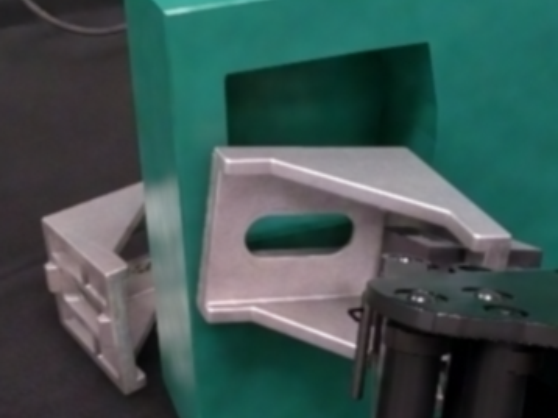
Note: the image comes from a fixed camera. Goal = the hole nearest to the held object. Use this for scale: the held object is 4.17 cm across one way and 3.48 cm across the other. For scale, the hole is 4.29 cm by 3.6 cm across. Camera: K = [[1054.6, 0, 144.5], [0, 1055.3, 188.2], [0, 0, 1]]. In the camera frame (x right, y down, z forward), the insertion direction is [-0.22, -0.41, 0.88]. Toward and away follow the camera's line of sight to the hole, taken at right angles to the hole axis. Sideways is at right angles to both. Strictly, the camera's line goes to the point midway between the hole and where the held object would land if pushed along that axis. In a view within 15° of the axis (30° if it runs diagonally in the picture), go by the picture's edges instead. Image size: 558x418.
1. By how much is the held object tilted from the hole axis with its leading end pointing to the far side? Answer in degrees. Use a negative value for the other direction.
0.0
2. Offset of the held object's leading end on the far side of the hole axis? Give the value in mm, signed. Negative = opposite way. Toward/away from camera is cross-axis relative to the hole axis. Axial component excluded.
7.9
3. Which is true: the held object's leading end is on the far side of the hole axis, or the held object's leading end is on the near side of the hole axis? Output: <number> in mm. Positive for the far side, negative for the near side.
7.9
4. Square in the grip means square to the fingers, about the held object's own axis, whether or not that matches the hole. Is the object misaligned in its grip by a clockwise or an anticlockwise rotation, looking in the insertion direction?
Anticlockwise
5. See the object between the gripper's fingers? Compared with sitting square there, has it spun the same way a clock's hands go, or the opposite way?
It has spun the opposite way to a clock's hands, by 5.2°.
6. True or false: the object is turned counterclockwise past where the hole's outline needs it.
False
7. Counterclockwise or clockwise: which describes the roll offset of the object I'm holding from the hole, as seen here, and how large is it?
Clockwise, 9.4°.
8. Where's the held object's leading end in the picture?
(299, 221)
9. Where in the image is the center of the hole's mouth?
(334, 143)
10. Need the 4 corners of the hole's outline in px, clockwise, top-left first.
(223, 74), (440, 37), (434, 205), (233, 245)
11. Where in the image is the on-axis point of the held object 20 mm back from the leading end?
(337, 270)
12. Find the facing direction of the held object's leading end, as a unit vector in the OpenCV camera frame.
[-0.22, -0.42, 0.88]
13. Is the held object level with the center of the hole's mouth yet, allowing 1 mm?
Yes
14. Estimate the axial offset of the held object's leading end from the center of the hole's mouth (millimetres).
0.5
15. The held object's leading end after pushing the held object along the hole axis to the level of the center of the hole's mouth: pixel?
(298, 220)
